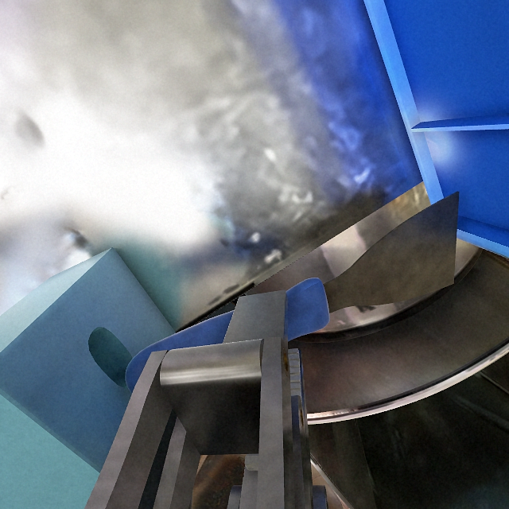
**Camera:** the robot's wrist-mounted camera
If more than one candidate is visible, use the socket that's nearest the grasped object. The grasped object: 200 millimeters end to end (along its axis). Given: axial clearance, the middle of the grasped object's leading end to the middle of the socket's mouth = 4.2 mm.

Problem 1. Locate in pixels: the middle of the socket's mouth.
[114, 357]
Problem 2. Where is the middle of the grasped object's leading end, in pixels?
[131, 387]
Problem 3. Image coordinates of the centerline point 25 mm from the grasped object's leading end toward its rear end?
[182, 364]
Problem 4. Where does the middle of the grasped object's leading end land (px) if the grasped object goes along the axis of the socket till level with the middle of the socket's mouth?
[123, 390]
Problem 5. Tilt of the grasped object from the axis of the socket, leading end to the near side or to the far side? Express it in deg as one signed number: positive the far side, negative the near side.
-14
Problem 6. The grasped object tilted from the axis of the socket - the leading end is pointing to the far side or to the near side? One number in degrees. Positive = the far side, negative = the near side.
-14
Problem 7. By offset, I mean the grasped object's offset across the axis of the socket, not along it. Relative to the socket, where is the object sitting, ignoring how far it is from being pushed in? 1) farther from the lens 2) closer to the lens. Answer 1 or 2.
2
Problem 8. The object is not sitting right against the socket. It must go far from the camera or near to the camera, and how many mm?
Far from the camera, by 1.1 mm.
